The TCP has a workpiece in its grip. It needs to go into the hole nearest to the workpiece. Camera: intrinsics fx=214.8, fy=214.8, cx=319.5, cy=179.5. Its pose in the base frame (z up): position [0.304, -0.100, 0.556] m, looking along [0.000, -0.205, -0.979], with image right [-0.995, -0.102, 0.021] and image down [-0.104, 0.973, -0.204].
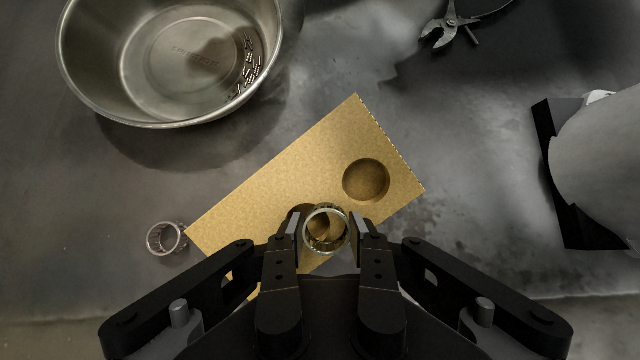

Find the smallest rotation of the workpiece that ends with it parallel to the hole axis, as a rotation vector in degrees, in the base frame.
[-3, 0, 0]

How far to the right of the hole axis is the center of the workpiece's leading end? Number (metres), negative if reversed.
0.0143

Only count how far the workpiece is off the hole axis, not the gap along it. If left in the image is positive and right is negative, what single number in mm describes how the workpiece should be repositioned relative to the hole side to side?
+14.3 mm

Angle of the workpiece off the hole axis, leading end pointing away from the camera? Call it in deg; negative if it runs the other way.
3

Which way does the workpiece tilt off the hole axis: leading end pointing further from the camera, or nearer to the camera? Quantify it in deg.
Further, 3°

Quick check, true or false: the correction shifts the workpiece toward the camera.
False

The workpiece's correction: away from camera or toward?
Away from the camera.
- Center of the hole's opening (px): [307, 225]
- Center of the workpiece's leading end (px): [326, 223]
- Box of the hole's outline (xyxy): [284, 203, 330, 246]
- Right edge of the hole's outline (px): [330, 227]
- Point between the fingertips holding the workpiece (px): [326, 227]
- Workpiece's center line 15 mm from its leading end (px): [326, 231]
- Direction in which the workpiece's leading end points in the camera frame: [0.02, -0.14, 0.99]
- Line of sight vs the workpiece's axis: 19°
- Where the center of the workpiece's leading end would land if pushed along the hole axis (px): [326, 222]
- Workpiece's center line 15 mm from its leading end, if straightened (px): [326, 232]
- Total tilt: 3°
